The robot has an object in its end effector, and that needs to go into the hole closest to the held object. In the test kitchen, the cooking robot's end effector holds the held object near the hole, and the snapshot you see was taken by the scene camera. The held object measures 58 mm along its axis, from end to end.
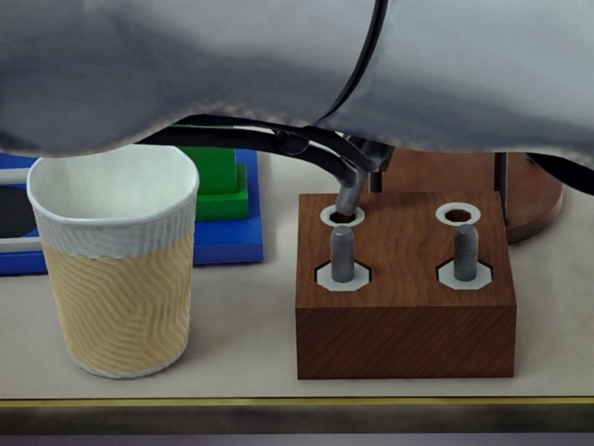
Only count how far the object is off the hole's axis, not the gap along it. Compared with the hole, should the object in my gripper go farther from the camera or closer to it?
It should go farther from the camera.
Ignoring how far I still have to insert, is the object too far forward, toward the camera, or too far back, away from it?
It's too far forward.
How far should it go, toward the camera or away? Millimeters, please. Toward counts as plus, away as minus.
-1.9 mm
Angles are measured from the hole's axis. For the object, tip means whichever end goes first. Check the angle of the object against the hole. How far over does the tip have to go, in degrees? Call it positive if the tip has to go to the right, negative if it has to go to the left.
+20.6°
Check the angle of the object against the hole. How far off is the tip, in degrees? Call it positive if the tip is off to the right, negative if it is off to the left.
-20.6°
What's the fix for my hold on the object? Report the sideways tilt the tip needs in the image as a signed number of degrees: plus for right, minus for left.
20.6°
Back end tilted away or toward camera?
away
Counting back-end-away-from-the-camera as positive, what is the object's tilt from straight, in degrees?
23.1 degrees
